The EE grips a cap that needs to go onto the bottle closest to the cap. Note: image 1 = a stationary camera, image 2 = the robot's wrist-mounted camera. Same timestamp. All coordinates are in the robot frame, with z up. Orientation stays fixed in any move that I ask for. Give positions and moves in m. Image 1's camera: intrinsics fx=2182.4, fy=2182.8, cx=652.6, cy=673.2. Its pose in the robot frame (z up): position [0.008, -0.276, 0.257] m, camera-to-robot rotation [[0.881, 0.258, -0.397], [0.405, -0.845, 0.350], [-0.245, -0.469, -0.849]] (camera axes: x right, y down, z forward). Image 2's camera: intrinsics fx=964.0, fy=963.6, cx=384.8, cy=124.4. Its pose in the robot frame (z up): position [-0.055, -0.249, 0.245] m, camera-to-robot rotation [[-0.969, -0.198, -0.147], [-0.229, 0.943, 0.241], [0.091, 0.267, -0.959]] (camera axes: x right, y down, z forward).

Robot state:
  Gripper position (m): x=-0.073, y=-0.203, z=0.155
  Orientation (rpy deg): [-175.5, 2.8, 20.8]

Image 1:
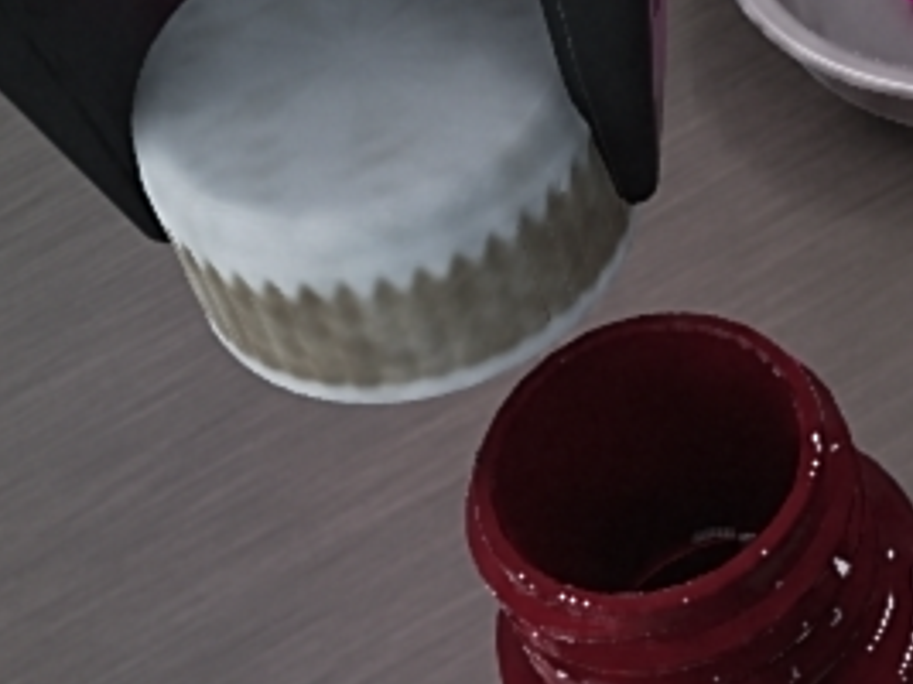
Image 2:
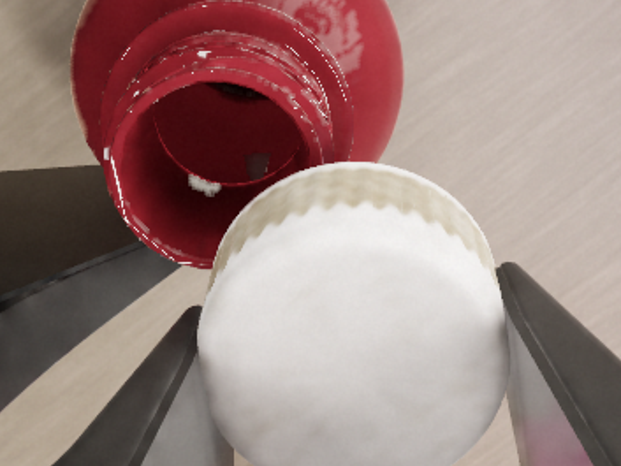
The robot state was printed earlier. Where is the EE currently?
x=-0.073, y=-0.203, z=0.155
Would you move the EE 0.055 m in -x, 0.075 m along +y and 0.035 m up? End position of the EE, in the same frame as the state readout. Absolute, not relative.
x=-0.128, y=-0.128, z=0.190
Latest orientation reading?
[-175.5, 2.8, 20.8]
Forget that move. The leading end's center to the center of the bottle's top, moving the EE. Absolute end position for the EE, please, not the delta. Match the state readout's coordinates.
x=-0.056, y=-0.209, z=0.144
